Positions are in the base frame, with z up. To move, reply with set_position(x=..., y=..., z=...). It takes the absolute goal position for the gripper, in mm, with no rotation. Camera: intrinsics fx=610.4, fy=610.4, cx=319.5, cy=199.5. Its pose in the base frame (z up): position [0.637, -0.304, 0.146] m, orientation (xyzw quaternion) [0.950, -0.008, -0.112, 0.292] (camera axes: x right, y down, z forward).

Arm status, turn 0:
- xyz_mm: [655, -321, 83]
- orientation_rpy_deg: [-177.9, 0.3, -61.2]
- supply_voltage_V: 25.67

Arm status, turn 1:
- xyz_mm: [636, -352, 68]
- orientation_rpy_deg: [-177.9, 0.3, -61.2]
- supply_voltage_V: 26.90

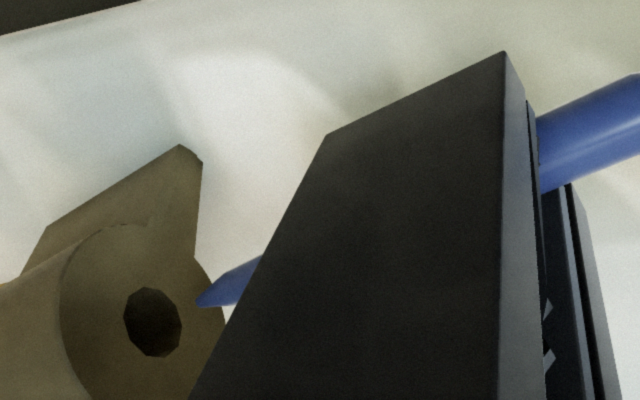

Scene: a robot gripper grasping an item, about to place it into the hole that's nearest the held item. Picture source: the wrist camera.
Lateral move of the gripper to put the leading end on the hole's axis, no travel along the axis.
set_position(x=634, y=-349, z=73)
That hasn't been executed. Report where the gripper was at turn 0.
[655, -321, 83]
